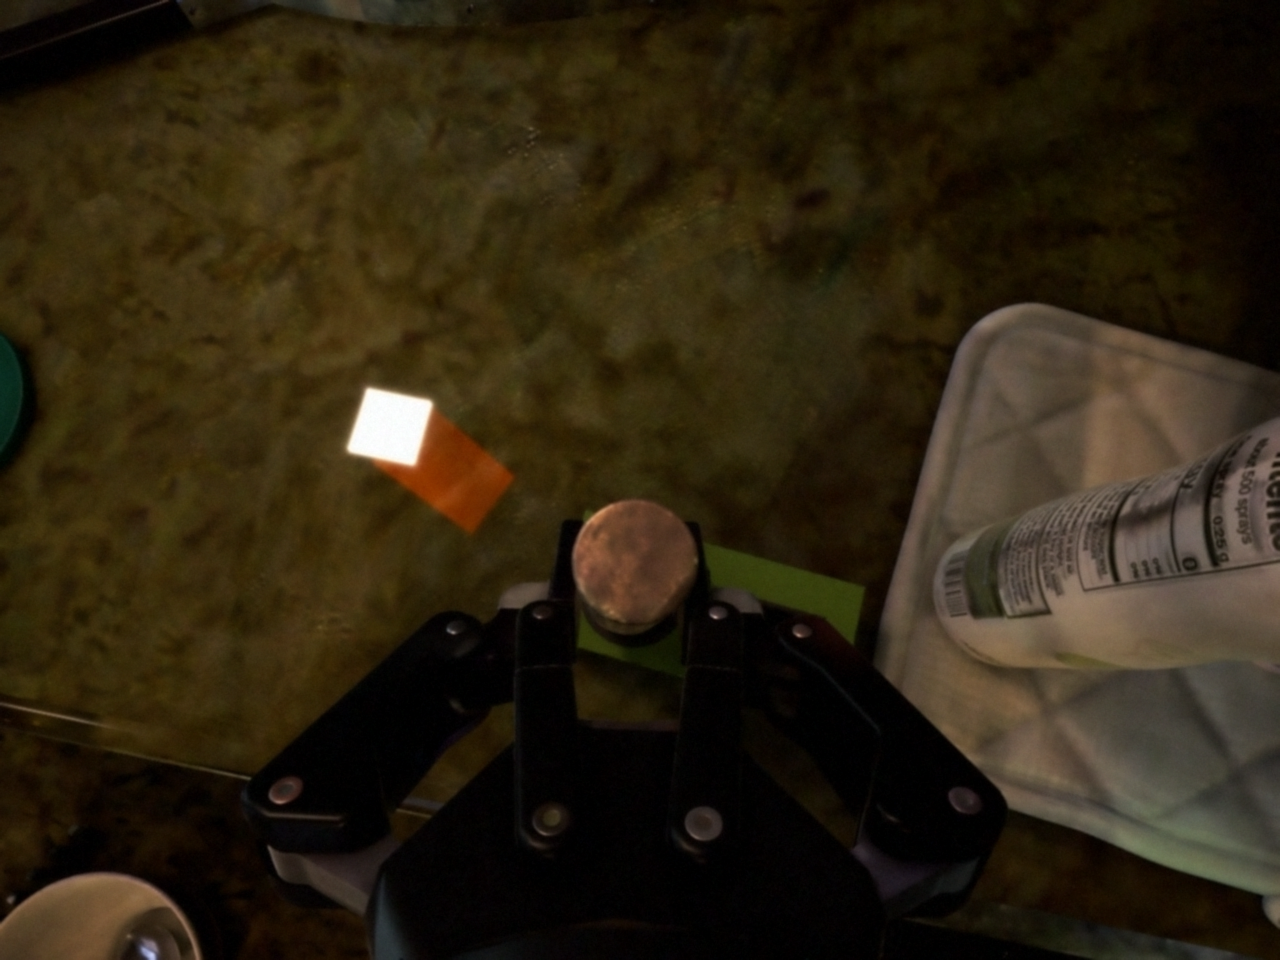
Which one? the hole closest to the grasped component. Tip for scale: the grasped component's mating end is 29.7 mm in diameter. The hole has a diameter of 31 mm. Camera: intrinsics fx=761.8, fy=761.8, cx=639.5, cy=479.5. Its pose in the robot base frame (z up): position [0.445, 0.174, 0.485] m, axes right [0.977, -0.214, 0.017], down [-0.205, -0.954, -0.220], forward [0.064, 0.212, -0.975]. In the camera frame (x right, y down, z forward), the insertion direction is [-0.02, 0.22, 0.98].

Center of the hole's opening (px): [634, 592]
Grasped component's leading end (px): [628, 589]
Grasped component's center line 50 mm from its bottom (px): [631, 573]
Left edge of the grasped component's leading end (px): [583, 589]
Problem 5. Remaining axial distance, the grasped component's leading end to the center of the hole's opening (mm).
Unclear when looking along the axis: roughly 0 to 24 mm. A side view would help.
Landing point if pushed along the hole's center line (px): [628, 590]
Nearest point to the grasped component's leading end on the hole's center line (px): [634, 591]
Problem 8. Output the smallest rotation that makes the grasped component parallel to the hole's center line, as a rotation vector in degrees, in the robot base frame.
[0, -1, 0]
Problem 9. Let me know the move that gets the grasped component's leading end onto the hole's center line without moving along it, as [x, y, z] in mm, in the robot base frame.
[1.8, -1.0, 0.0]
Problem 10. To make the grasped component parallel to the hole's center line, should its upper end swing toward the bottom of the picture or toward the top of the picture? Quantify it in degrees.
0°
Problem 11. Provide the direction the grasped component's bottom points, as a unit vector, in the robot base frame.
[-0.02, 0.00, -1.00]
